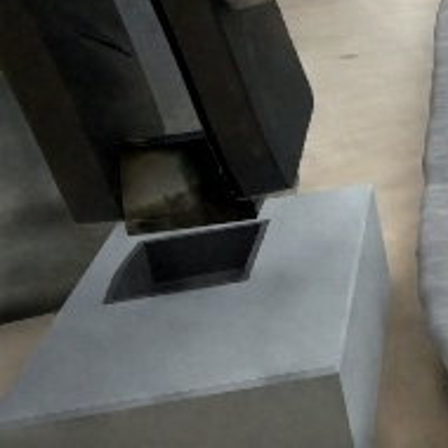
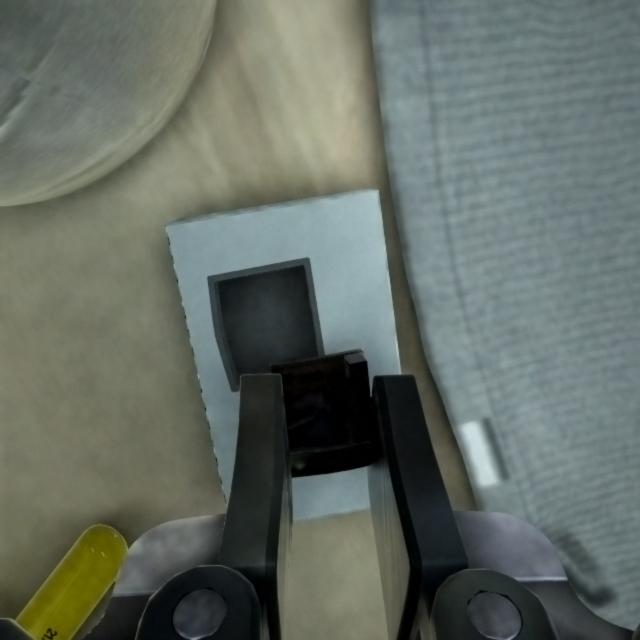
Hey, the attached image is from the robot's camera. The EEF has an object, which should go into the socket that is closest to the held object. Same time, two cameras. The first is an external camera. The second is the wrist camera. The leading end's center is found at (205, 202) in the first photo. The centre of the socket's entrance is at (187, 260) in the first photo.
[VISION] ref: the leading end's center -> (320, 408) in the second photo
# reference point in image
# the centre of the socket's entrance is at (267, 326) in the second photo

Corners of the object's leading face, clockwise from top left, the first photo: (159, 185), (282, 169), (257, 220), (120, 238)
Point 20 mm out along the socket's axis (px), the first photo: (157, 131)
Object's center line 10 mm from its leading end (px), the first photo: (191, 131)
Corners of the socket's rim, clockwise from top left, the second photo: (209, 280), (304, 265), (321, 371), (231, 386)
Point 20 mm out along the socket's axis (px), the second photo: (265, 356)
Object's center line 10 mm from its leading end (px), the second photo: (326, 430)
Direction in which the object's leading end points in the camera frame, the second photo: [-0.10, -0.23, 0.97]
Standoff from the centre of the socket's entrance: 13 mm
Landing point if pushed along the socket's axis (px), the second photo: (315, 384)
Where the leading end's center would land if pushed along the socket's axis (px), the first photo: (225, 288)
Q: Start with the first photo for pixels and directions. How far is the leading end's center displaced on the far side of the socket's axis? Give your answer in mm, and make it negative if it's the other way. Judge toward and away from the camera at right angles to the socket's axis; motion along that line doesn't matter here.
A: -15
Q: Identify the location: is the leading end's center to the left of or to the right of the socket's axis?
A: Right
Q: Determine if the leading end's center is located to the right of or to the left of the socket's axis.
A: Right
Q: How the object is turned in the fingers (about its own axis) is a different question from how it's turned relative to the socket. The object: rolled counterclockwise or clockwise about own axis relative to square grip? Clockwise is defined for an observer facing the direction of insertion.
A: Counterclockwise
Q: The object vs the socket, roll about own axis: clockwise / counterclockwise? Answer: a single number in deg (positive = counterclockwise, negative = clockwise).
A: -2
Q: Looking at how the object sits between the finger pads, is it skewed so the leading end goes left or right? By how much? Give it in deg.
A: Left, 4°
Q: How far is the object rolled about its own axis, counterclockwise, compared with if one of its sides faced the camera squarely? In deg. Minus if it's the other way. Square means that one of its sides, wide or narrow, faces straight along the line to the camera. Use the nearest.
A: -15
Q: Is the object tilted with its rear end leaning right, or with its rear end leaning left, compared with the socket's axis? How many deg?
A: Right, 1°
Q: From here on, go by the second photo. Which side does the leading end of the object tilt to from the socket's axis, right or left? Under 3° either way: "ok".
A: ok
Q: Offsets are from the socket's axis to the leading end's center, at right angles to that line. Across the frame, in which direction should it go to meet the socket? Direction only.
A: left
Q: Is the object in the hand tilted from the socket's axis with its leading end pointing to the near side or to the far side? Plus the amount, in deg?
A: 0°
